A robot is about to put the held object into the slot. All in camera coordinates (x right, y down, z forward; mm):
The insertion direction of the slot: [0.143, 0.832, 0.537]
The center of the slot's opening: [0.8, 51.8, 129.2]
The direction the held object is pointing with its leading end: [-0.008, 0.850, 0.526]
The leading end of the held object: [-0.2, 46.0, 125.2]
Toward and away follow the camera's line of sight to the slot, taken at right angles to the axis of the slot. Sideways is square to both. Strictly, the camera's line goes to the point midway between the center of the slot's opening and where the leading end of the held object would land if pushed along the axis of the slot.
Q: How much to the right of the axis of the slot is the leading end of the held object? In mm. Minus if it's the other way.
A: 0
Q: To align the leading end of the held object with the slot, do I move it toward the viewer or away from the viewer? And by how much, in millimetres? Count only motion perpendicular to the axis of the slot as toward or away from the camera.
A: 0 mm
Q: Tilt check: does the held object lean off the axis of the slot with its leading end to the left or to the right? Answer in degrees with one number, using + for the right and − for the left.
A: -9
